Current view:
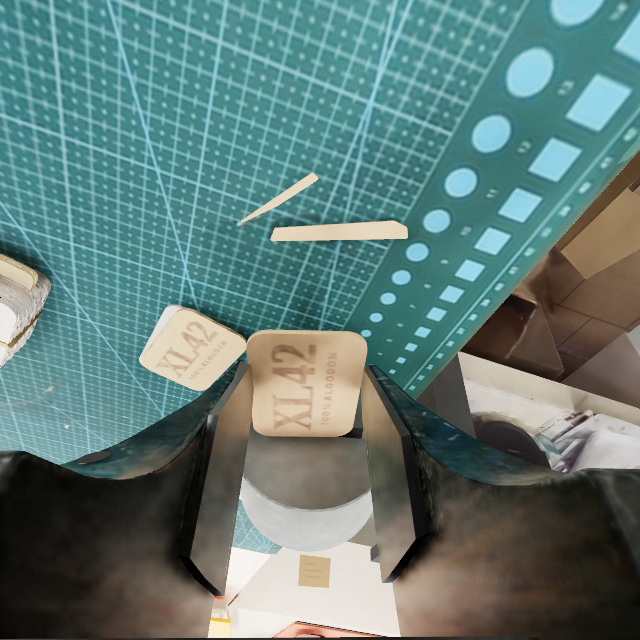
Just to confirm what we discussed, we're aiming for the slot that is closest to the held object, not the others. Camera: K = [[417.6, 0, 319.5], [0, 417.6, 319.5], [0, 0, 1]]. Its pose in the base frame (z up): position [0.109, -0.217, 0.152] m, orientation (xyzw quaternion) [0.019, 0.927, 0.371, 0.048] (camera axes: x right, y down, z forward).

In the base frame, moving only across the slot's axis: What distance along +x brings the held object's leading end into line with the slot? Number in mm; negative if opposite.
-3.8
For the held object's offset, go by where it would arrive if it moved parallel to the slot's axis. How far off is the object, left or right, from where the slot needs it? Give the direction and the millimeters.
4.0 mm left
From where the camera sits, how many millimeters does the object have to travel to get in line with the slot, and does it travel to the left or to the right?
4.0 mm, to the right
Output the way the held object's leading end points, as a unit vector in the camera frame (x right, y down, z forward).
[-0.06, 0.74, 0.67]
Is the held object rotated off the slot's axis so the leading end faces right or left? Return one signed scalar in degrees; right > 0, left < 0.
0
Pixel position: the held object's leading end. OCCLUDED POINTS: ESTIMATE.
[302, 434]
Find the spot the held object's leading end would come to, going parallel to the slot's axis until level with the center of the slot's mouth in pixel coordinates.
[302, 436]
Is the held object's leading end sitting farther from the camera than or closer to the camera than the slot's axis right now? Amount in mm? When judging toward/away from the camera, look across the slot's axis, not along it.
Closer, 3.6 mm
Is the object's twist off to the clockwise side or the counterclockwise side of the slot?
counterclockwise
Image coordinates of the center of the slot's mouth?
[312, 429]
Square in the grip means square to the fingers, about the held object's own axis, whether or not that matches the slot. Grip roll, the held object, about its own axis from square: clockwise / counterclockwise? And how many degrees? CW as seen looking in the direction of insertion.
Counterclockwise, 1°
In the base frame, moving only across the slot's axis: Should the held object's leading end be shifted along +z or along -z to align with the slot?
-z
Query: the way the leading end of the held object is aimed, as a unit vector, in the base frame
[0.12, 0.99, 0.03]
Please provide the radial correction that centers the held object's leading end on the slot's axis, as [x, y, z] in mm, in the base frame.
[-3.8, 0.5, -3.8]
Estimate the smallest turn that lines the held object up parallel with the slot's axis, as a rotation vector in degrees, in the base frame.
[-2, 0, 0]
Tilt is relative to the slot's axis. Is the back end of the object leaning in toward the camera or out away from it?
away
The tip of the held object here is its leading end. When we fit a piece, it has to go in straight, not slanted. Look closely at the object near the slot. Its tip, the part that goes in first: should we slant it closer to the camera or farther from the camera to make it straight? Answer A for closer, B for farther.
B
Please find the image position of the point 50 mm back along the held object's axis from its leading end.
[307, 351]
